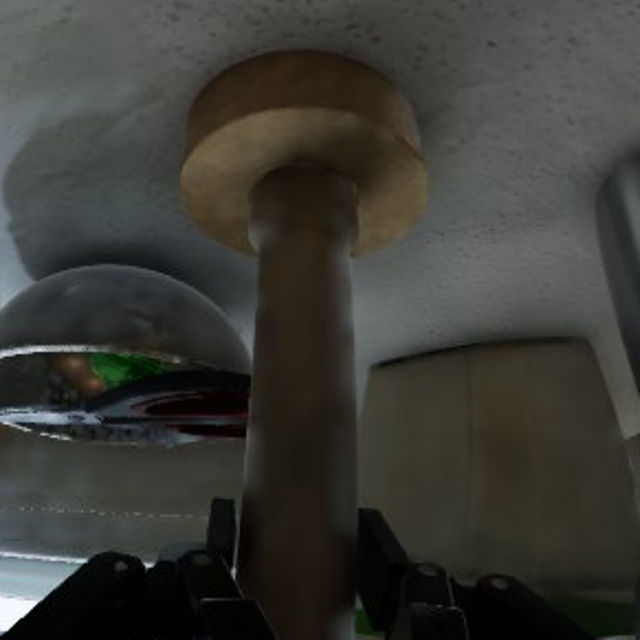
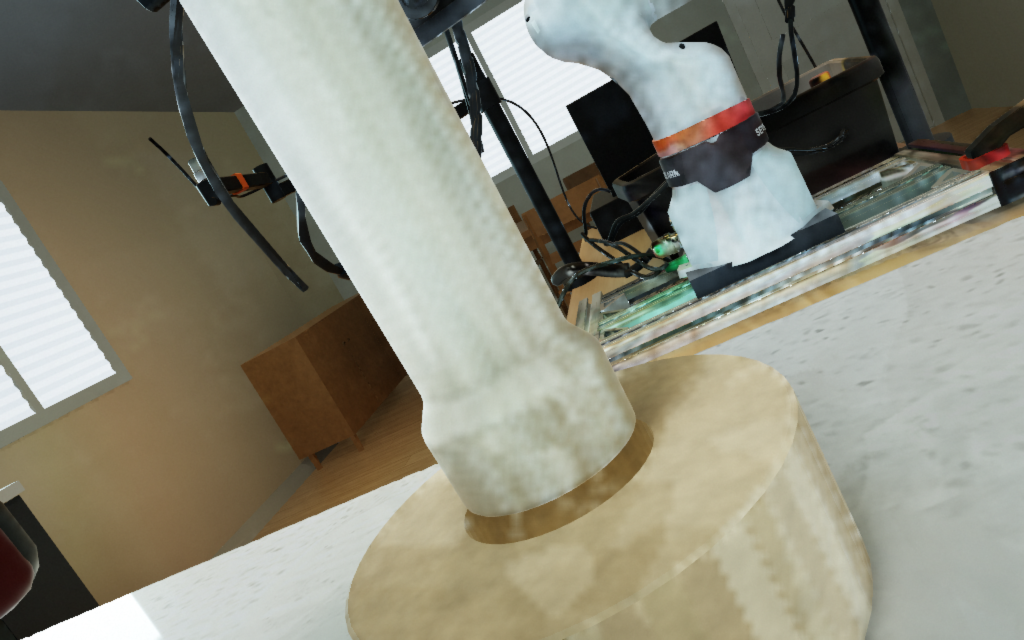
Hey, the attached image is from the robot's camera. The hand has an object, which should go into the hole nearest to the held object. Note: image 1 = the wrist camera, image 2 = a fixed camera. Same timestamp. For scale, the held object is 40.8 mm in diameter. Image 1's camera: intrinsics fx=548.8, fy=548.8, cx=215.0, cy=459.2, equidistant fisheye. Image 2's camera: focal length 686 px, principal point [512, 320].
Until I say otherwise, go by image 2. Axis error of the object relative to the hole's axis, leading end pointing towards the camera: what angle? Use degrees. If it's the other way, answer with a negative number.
1

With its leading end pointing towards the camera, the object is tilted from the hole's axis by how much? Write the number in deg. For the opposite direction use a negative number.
1

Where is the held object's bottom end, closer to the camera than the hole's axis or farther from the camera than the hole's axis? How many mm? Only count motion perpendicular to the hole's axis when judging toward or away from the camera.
2.8 mm farther

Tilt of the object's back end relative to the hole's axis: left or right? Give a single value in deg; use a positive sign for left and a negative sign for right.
1
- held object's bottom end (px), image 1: [303, 198]
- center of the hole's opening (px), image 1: [304, 199]
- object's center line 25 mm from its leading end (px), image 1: [304, 250]
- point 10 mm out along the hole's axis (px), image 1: [305, 219]
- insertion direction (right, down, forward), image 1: [0.05, -0.98, 0.21]
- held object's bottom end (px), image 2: [551, 461]
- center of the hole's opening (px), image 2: [556, 475]
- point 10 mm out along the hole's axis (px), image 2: [533, 434]
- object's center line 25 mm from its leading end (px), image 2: [493, 358]
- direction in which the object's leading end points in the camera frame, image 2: [0.48, 0.86, 0.16]
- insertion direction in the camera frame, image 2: [0.47, 0.87, 0.18]
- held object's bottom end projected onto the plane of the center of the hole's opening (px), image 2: [555, 469]
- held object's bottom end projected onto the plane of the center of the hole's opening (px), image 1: [303, 194]

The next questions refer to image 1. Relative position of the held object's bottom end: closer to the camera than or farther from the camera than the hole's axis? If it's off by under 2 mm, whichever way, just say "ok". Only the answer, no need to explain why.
closer
